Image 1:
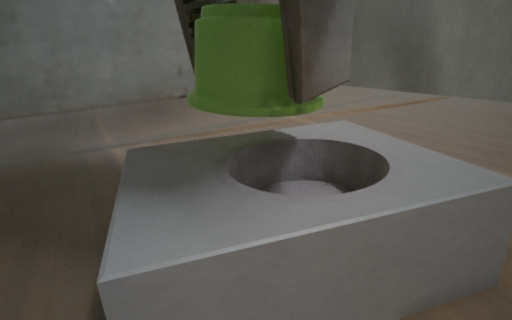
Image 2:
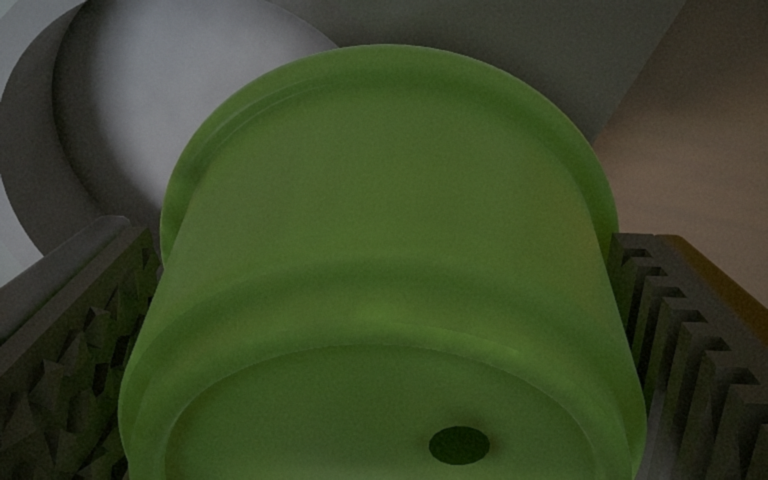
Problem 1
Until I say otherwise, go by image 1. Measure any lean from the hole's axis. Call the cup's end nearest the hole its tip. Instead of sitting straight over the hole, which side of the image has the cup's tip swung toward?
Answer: Left
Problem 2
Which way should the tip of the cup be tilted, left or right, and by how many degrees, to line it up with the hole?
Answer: Right, 4 degrees
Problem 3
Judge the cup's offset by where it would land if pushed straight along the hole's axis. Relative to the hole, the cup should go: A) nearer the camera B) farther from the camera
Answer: A
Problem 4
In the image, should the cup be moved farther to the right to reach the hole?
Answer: Yes
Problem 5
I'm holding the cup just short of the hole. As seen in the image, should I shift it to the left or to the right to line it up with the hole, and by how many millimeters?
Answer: To the right, 16.8 mm
